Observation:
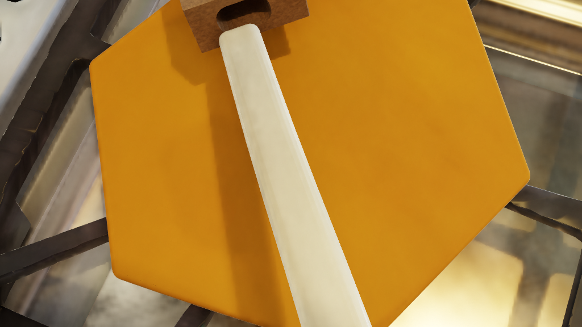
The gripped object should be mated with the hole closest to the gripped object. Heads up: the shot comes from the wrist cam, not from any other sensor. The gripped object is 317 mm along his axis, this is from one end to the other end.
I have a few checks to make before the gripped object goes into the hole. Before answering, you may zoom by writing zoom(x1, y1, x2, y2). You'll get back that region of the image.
zoom(130, 0, 330, 200)
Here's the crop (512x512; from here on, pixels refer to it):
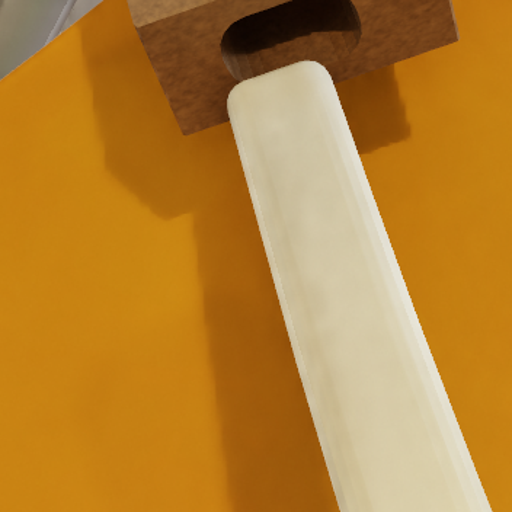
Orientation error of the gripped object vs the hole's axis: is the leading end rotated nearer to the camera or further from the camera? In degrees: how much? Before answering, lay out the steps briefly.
If it were straight, the gripped object would be seen about 45° from end-on
It's seen about 34° from end-on
Its tail end leans 45 - 34 = 11° nearer to the camera, so its leading end points further from the camera
Answer: further, 11 degrees
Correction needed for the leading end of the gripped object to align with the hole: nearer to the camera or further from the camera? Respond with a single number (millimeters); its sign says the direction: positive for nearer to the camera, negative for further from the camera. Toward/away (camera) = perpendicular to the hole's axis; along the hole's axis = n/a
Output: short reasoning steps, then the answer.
Leading end at (276, 85), hole at (291, 39)
Gap along the axis ≈ 5.5 mm
Pushed straight in, it lands at (267, 59)
Its miss has a component of 10.7 px further from the camera
Scale that way ≈ 5.27 px/mm
Offset = 10.7 / 5.27 = 2.0 mm
Answer: 2.0
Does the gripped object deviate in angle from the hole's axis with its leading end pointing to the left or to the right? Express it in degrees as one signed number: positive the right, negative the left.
0
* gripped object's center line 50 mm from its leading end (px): (351, 315)
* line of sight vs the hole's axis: 43 degrees
